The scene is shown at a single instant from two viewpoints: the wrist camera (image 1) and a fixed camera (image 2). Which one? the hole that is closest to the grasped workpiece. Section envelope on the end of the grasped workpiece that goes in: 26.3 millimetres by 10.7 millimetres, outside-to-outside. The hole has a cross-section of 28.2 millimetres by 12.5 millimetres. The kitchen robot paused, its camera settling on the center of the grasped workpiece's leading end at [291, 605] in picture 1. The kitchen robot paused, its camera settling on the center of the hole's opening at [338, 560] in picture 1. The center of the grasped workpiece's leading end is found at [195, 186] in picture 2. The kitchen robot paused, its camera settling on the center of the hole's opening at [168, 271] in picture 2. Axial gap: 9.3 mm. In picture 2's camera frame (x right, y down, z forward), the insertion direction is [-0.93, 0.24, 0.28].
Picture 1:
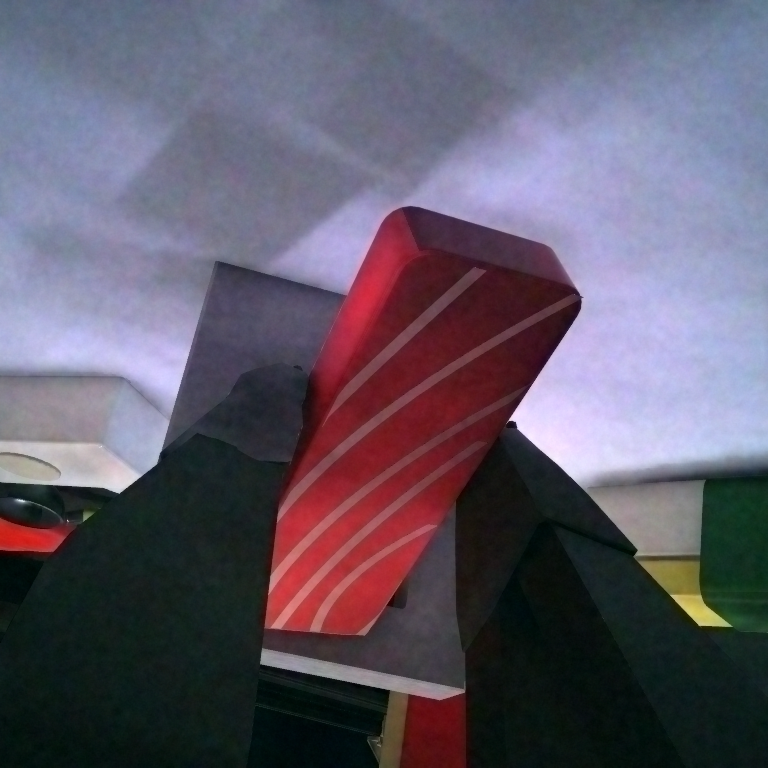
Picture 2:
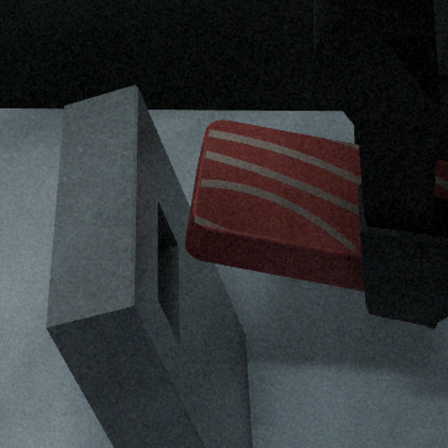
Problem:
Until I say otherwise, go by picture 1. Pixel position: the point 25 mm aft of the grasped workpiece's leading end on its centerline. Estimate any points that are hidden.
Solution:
[346, 509]

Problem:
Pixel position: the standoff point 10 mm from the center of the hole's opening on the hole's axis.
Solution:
[349, 547]

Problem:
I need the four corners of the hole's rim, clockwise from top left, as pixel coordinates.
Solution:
[271, 512], [414, 544], [405, 609], [257, 577]

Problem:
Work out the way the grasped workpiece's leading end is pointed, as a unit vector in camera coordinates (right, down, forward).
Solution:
[-0.40, 0.73, 0.55]

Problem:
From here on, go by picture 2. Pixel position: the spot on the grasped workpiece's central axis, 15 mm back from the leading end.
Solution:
[274, 201]

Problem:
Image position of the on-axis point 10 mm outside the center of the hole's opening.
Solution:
[219, 258]

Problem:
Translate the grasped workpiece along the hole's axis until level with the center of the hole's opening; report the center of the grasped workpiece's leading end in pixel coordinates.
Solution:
[147, 199]

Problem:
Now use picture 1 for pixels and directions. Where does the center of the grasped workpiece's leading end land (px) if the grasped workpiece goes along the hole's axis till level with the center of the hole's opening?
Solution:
[283, 615]

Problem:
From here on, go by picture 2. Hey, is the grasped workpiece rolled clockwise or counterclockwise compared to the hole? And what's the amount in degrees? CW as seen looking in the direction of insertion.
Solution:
11.7 deg counterclockwise

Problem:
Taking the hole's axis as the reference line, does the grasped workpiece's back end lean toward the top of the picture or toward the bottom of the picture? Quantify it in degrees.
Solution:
25.5 deg down

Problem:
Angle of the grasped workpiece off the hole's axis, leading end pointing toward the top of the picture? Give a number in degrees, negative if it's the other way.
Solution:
+25.5

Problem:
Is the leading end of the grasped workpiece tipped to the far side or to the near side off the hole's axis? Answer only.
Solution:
Near side

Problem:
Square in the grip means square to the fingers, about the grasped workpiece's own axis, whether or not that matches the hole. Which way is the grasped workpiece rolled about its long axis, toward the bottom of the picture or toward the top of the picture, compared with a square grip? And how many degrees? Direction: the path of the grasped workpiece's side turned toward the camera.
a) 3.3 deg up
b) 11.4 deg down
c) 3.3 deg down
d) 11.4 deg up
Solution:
b

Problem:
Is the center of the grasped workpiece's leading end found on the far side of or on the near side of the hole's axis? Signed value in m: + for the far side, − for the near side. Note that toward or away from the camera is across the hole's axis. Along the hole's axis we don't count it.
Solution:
-0.0014

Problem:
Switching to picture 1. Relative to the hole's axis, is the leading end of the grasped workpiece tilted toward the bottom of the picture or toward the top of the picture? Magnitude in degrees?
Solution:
26.2 deg down

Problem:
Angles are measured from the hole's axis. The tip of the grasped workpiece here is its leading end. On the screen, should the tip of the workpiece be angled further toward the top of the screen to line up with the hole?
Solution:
Yes
